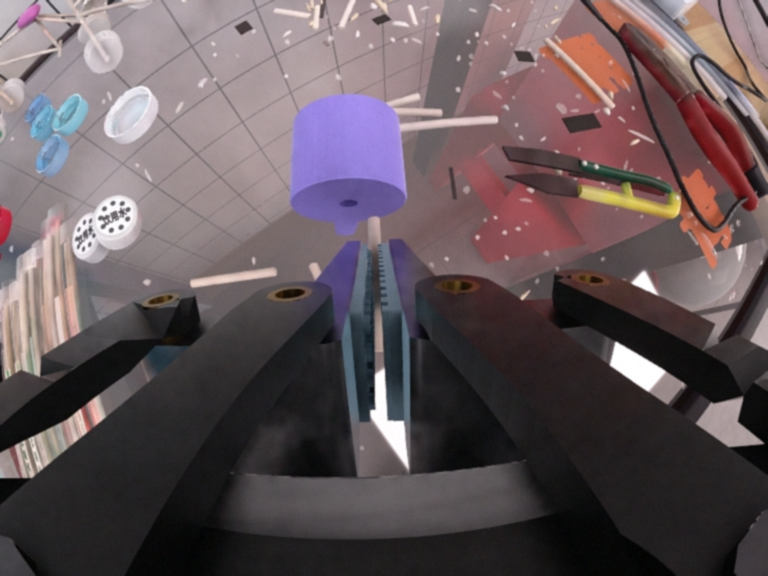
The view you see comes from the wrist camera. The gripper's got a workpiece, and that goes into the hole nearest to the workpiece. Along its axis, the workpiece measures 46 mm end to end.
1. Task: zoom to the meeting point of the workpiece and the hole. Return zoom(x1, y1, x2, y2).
zoom(310, 170, 460, 320)
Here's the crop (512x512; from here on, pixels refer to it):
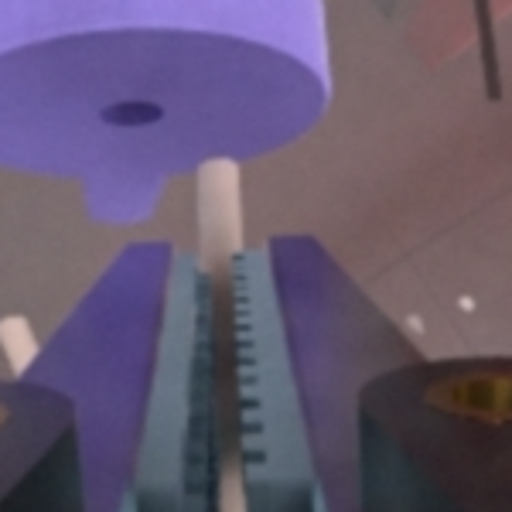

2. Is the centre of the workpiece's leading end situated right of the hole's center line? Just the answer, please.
yes

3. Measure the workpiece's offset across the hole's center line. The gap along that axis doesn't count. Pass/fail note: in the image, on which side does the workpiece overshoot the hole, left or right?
Right
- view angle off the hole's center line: 67.7°
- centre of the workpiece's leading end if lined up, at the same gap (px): [133, 178]
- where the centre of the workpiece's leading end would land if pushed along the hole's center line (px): [213, 97]

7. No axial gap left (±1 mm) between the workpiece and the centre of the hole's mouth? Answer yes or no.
no

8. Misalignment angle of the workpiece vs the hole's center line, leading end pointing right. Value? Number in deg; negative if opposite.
0.9
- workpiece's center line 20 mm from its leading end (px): [226, 353]
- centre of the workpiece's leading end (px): [217, 162]
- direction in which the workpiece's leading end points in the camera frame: [-0.05, -0.99, 0.16]

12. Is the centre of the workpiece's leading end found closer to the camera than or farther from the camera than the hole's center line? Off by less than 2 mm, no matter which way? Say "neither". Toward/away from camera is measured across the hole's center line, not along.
closer

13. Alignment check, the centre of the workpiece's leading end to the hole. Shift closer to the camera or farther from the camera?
farther
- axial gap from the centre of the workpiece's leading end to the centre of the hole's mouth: 7.3 mm
